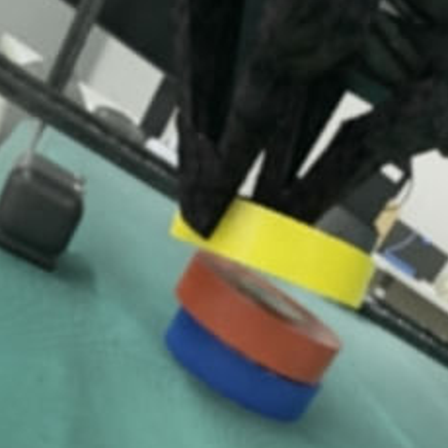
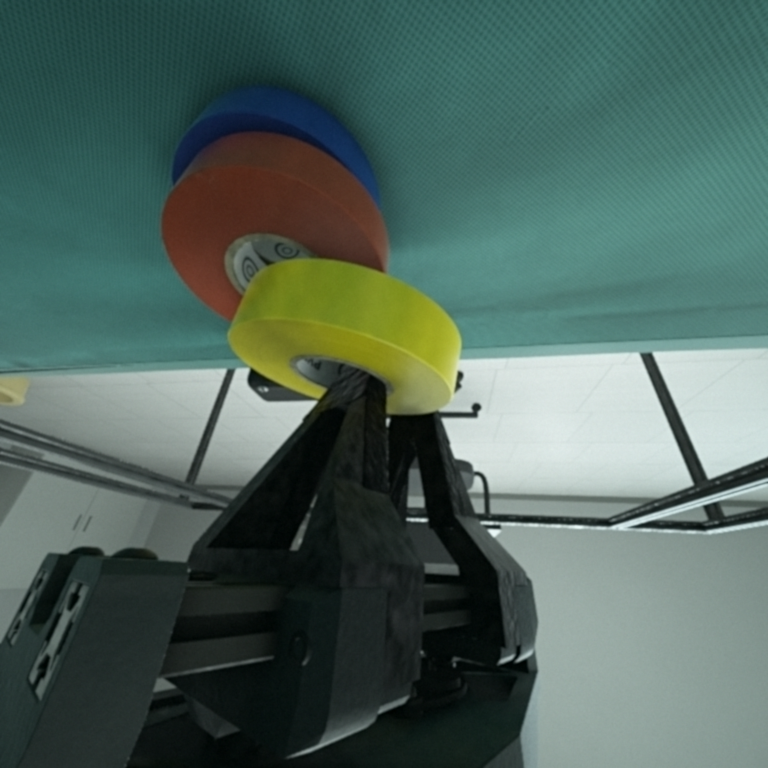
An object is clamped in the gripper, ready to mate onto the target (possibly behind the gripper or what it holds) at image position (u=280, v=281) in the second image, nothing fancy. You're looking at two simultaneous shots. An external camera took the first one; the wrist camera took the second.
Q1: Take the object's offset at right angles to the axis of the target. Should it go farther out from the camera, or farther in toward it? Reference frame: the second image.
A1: Farther in toward the camera, 3.1 mm.
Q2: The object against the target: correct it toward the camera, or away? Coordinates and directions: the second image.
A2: toward the camera
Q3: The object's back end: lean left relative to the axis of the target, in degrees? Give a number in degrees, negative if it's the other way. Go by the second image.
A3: 5
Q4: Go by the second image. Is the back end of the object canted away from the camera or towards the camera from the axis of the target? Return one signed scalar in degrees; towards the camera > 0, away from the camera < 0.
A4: -13
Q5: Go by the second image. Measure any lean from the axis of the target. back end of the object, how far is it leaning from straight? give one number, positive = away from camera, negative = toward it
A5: +13°
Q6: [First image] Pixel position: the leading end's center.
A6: [266, 273]
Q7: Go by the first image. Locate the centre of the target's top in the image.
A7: [272, 298]
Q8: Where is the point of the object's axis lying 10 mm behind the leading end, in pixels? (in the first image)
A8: [275, 248]
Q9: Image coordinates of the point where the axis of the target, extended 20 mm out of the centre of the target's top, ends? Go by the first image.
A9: [296, 258]
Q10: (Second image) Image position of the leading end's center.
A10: [355, 332]
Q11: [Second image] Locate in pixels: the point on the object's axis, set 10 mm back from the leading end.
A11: [348, 356]
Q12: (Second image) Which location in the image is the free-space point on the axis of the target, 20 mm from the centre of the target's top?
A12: [266, 324]
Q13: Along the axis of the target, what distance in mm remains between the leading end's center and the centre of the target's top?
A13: 11.4 mm
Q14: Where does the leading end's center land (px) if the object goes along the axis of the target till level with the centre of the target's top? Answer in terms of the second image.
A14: [358, 309]
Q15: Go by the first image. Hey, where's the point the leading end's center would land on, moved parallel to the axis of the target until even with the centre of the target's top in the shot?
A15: [251, 298]
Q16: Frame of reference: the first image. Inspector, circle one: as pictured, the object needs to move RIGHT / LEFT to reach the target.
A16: Right
